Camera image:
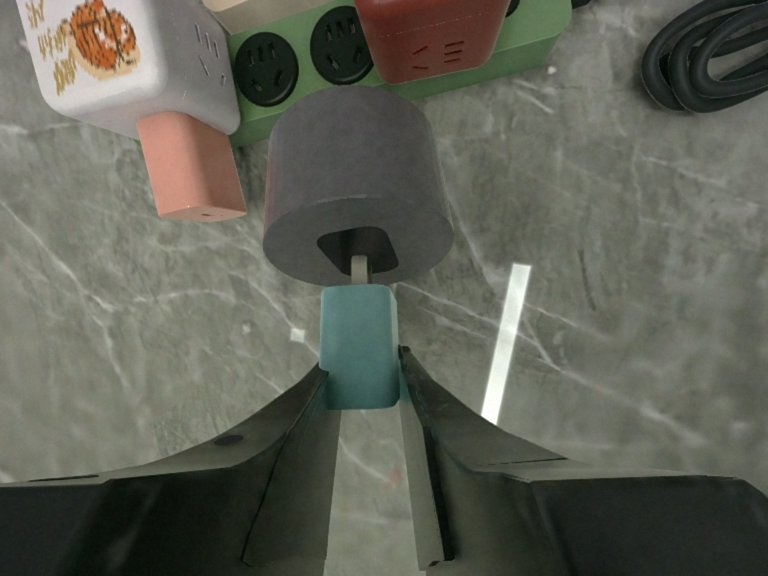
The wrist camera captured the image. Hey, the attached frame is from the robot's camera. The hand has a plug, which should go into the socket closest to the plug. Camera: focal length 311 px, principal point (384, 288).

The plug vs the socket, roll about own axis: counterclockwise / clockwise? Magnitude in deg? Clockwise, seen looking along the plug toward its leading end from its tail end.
5 degrees clockwise
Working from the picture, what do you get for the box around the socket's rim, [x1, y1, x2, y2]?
[317, 226, 399, 276]
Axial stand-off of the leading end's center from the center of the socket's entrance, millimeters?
2.7 mm
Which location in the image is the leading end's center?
(362, 260)
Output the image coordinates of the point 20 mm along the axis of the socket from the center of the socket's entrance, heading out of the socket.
(364, 297)
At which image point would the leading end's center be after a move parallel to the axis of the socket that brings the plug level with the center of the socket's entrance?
(361, 254)
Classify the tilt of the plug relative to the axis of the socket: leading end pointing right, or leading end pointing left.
right
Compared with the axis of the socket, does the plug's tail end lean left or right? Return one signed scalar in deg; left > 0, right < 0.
3
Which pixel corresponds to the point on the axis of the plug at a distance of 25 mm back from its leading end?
(362, 317)
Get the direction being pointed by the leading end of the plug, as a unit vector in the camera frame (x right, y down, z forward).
[-0.02, -0.97, 0.23]
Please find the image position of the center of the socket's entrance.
(361, 255)
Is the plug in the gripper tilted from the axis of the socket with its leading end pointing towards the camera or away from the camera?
towards
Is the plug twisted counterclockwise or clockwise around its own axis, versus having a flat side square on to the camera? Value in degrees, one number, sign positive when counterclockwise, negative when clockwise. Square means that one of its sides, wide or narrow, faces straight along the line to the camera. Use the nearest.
11
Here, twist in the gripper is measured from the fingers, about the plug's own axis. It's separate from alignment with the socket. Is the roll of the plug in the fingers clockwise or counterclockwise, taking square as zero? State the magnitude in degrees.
9 degrees counterclockwise
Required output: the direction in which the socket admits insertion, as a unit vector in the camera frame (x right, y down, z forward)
[-0.08, -0.93, 0.36]
